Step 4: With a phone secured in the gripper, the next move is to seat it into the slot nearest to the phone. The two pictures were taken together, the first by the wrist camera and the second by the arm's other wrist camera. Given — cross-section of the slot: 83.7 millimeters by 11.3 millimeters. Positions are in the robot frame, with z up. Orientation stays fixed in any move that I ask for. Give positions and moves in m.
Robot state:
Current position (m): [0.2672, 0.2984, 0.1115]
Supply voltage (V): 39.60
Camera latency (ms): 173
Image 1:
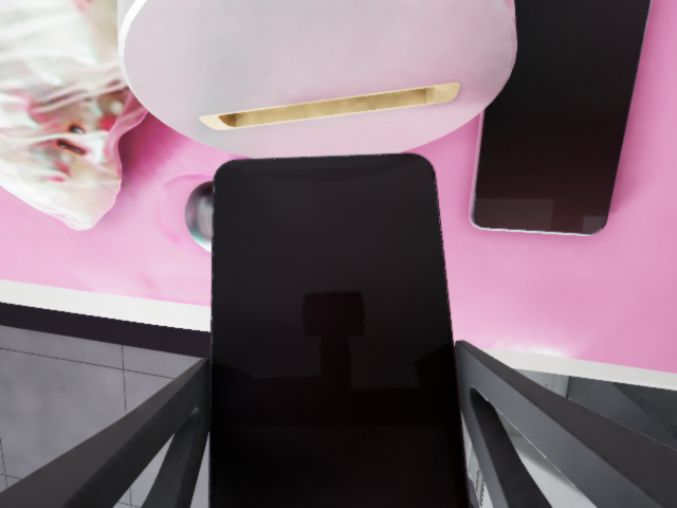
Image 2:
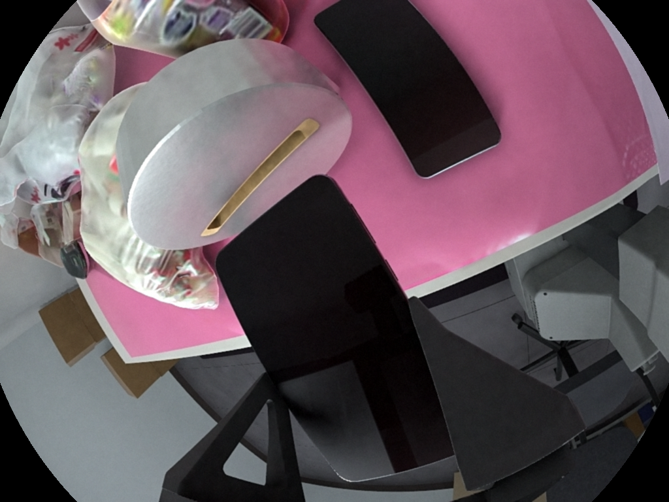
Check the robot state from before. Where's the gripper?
[0.2672, 0.2984, 0.1115]
